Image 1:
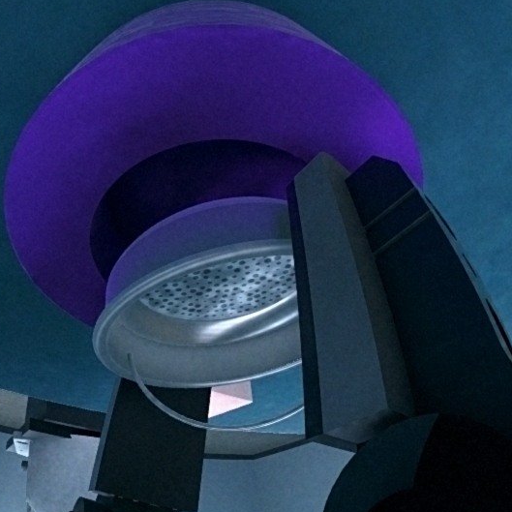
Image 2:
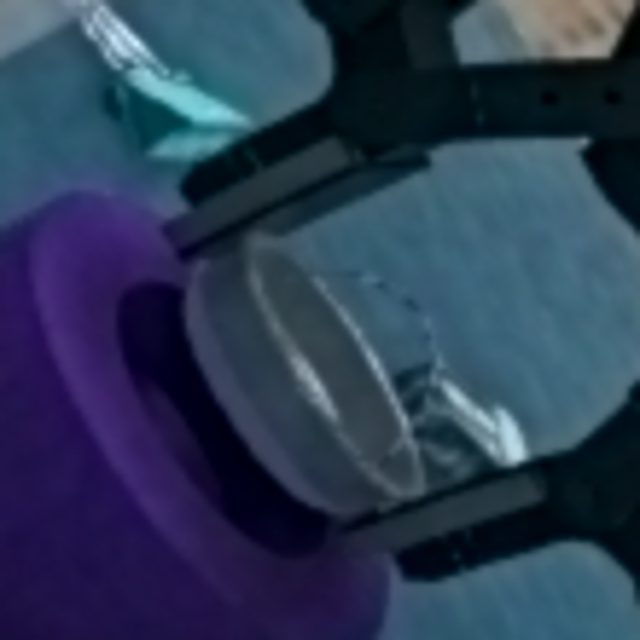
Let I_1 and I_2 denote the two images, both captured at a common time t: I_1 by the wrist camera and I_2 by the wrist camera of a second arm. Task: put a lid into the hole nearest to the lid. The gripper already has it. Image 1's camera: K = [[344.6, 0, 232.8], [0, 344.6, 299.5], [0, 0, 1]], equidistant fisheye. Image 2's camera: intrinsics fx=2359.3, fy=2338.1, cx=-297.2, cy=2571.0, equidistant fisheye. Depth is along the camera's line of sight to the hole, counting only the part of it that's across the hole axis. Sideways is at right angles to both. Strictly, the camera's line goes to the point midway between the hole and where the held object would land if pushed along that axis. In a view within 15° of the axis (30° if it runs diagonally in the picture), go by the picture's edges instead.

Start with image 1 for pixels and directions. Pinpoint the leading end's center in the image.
(227, 272)
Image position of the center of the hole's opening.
(219, 254)
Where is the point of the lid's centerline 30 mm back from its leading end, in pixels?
(261, 422)
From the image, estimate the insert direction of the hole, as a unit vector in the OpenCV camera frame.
[-0.09, -0.82, 0.57]
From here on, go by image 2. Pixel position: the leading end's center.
(254, 399)
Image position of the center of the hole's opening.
(228, 417)
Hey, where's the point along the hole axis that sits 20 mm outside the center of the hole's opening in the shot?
(336, 372)
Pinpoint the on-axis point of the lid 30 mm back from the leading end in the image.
(428, 333)
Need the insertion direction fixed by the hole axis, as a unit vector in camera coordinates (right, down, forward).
[-0.68, -0.12, 0.72]
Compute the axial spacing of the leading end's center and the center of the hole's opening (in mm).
5.3 mm
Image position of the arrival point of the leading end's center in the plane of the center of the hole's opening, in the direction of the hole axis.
(226, 411)
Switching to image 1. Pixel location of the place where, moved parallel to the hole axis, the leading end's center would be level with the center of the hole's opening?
(225, 252)
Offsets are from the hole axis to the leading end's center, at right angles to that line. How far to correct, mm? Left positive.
1.3 mm
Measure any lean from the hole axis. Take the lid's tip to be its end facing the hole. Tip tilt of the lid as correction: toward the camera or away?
As correction, the tip should be tilted 5° away from the camera.
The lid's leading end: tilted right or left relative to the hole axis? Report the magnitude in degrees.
Left, 6 deg
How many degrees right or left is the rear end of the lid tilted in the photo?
6° right.
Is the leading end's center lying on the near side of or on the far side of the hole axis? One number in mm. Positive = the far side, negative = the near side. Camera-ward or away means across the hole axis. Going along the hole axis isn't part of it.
-0.3
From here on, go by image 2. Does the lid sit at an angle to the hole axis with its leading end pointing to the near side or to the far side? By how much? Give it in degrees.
Near side, 7 deg
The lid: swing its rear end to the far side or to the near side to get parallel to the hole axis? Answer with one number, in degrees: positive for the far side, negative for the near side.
-7
